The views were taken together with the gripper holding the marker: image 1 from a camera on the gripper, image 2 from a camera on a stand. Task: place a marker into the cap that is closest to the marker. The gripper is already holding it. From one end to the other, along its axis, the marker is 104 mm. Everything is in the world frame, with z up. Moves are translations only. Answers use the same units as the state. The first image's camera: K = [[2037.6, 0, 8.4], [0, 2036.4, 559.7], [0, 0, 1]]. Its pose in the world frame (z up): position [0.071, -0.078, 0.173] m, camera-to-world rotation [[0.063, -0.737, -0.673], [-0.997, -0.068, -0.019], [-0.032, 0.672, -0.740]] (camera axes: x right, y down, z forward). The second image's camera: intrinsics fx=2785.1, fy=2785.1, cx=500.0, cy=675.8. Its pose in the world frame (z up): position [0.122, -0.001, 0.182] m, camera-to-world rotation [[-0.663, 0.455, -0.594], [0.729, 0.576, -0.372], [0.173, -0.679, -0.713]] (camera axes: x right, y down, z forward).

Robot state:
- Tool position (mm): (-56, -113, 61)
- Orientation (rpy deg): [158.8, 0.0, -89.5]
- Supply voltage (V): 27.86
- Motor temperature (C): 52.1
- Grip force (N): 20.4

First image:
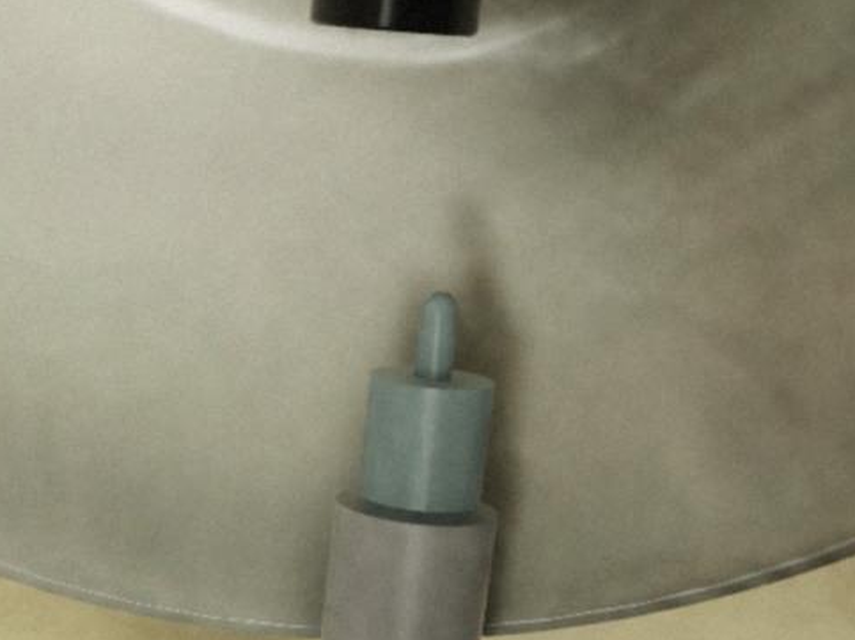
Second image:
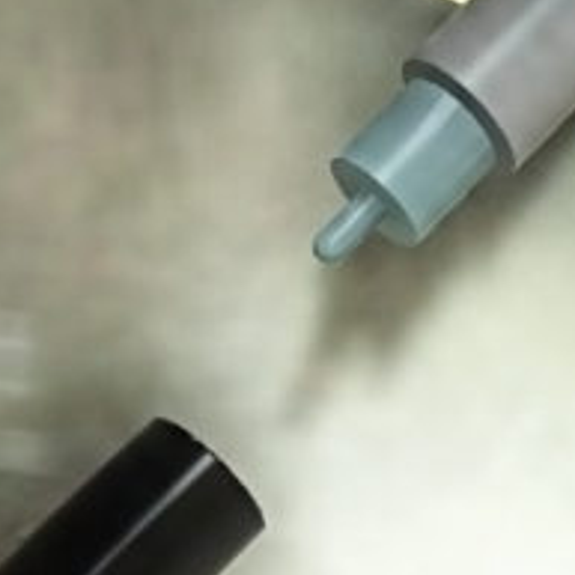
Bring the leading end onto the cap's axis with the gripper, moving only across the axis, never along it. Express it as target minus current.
(-1, 6, -2)
